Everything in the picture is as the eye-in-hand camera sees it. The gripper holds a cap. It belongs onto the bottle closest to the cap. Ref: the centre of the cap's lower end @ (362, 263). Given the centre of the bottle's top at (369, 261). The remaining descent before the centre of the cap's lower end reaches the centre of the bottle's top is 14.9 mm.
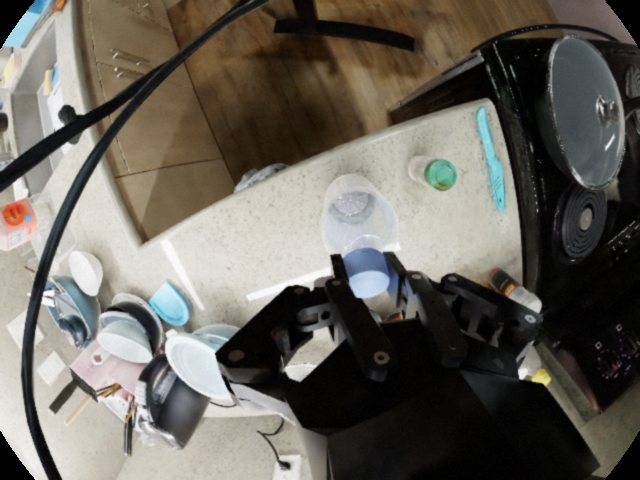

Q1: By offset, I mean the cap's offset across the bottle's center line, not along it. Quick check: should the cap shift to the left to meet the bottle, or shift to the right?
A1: It should shift to the right.
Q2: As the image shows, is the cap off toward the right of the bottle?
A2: No
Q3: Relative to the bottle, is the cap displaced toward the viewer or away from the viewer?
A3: Toward the viewer
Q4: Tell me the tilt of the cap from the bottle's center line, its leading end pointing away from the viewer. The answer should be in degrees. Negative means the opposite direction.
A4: -24
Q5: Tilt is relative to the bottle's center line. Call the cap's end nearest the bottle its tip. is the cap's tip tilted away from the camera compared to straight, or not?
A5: no
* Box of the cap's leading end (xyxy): [340, 247, 384, 277]
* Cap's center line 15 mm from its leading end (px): (366, 281)
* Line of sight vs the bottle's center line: 26°
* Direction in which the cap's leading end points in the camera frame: [-0.04, -0.69, 0.72]
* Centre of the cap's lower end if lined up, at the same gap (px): (371, 270)
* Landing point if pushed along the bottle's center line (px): (360, 254)
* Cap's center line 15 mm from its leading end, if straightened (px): (365, 273)
